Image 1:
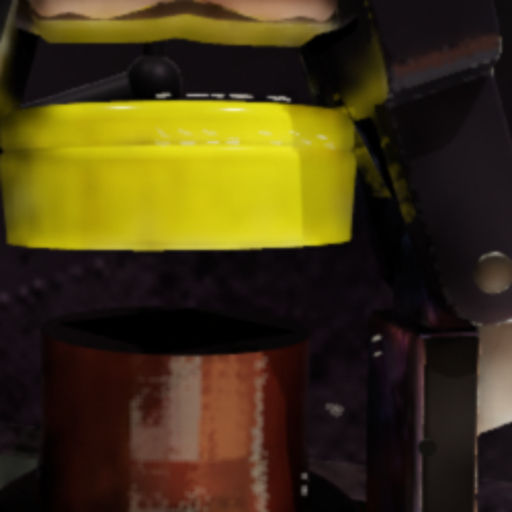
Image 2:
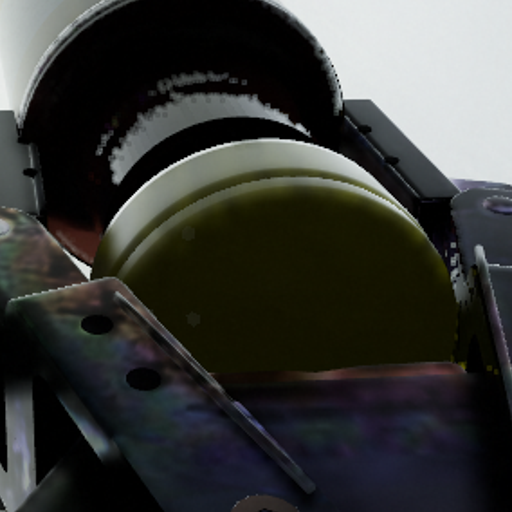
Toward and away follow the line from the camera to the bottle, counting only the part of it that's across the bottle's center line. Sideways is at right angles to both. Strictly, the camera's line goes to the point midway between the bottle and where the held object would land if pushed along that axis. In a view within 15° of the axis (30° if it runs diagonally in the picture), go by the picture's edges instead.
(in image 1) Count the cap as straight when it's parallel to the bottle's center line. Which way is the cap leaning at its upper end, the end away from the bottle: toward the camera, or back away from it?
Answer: Back away from it
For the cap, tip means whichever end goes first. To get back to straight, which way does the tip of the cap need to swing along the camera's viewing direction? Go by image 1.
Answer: Away from the camera
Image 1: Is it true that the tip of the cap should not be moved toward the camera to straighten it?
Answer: Yes
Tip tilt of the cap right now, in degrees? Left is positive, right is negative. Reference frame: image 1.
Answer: -2°
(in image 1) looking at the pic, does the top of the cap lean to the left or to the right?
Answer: left
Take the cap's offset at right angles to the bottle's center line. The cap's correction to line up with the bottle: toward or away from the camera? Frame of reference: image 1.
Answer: Away
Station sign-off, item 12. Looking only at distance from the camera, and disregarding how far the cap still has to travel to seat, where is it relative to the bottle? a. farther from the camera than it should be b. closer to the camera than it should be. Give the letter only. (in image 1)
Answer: b
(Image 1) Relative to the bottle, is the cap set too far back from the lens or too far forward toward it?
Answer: Too far forward toward the lens, 1.8 mm.
